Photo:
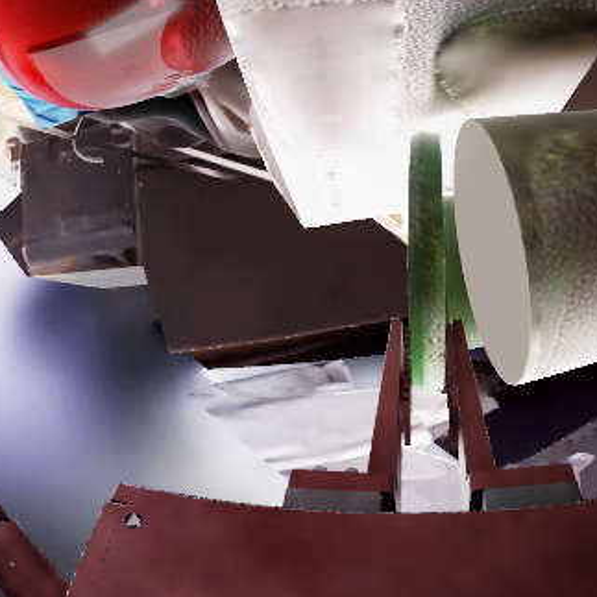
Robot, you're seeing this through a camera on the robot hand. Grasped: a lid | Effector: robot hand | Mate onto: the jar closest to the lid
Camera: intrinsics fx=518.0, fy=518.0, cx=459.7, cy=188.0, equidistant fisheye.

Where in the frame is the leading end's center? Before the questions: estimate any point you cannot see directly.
[440, 261]
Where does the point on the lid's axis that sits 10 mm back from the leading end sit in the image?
[418, 262]
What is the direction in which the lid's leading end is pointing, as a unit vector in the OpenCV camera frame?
[1.00, -0.01, 0.07]
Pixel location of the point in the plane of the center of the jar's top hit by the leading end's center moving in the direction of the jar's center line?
[470, 256]
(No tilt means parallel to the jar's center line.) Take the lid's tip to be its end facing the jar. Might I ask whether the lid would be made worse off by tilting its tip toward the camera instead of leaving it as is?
Yes
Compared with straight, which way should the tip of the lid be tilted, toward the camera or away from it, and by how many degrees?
Away from the camera, 7°
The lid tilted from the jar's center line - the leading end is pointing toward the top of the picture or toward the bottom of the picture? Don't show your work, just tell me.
Down
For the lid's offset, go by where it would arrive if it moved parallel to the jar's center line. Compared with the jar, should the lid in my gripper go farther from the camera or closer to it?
It should go closer to the camera.
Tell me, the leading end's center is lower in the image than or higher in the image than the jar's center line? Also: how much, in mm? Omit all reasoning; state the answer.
0.5 mm lower
